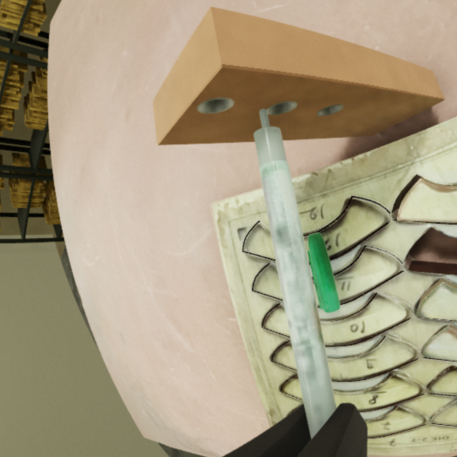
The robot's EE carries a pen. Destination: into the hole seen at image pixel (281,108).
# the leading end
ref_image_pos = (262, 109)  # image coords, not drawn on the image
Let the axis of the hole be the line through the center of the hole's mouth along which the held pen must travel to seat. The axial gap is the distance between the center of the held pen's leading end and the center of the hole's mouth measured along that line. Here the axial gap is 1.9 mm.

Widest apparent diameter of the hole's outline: 27 px
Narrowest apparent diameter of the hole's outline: 9 px
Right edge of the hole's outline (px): (294, 105)
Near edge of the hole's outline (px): (280, 103)
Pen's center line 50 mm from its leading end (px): (299, 297)
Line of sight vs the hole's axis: 70°
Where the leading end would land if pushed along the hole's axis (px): (261, 102)
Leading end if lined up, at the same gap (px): (283, 114)
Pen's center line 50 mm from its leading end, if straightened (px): (307, 290)
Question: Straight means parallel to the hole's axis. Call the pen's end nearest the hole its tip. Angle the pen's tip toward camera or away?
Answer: toward
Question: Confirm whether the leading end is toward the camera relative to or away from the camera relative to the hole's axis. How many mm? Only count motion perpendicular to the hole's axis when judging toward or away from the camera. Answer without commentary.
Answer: Toward, 8.6 mm
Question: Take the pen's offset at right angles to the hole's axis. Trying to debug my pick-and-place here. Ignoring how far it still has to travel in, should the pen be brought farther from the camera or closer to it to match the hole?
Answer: Farther
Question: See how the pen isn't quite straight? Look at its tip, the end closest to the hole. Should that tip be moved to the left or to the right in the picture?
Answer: Left
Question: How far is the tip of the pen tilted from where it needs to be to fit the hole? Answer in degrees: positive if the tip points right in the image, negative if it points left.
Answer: +2°
